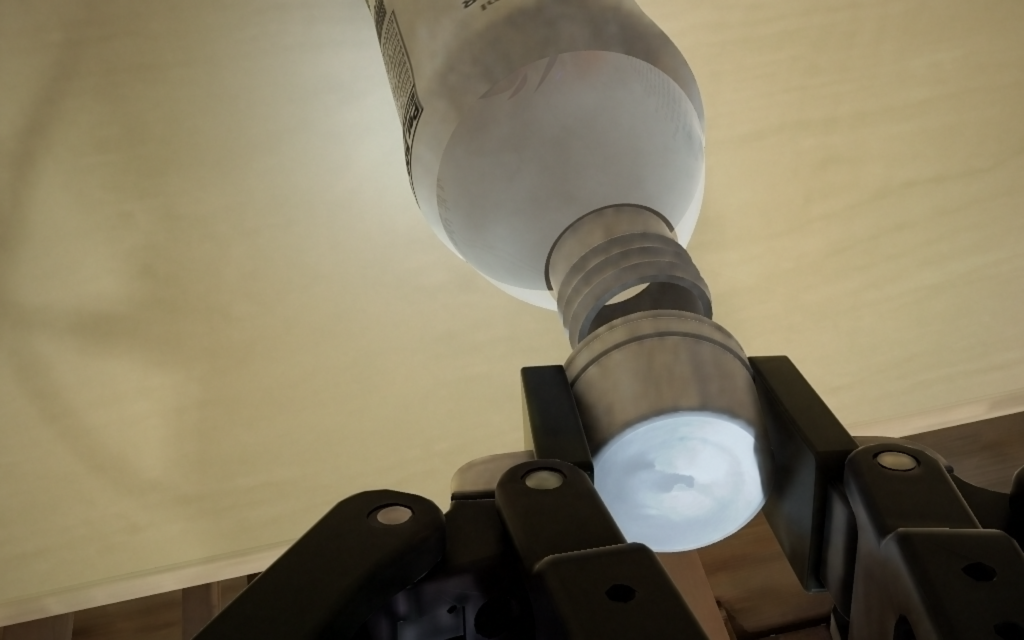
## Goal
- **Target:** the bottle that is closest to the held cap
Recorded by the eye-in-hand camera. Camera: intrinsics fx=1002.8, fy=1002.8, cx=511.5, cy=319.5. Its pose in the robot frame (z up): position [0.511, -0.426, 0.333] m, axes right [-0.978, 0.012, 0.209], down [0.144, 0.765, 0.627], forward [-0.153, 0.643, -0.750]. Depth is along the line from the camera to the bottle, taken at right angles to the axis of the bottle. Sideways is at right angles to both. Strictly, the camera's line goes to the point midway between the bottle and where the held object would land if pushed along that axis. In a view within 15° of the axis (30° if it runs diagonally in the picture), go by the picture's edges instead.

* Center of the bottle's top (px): (645, 330)
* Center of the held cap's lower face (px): (652, 389)
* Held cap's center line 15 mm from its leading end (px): (669, 449)
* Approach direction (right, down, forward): [-0.21, -0.63, 0.75]
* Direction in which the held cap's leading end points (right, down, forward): [-0.05, -0.56, 0.83]
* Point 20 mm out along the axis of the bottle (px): (683, 408)
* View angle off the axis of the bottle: 45°
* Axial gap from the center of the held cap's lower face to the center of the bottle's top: 0.0139 m
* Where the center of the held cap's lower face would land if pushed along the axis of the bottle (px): (628, 337)
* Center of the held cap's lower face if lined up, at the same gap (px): (671, 383)

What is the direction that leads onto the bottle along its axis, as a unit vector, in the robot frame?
[0.00, 0.00, -1.00]

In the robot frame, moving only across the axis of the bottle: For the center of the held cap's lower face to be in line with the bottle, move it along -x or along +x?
-x

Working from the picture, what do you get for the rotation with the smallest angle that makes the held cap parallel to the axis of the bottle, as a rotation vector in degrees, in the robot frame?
[-6, -9, 0]

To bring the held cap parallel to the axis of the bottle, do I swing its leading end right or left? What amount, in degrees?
6° left

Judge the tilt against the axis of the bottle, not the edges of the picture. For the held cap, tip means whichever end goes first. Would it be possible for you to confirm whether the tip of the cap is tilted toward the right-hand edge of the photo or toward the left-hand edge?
It is tilted toward the right-hand edge.

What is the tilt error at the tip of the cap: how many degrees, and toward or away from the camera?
9° away from the camera

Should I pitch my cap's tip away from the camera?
No.

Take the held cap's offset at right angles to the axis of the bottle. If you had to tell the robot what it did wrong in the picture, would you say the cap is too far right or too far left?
I'd say it's too far left.

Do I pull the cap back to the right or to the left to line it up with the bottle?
right

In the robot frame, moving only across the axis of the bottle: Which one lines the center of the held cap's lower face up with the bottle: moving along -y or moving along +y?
-y

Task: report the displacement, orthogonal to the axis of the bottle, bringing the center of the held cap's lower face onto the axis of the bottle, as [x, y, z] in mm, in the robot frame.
[-3.2, -0.8, 0.0]
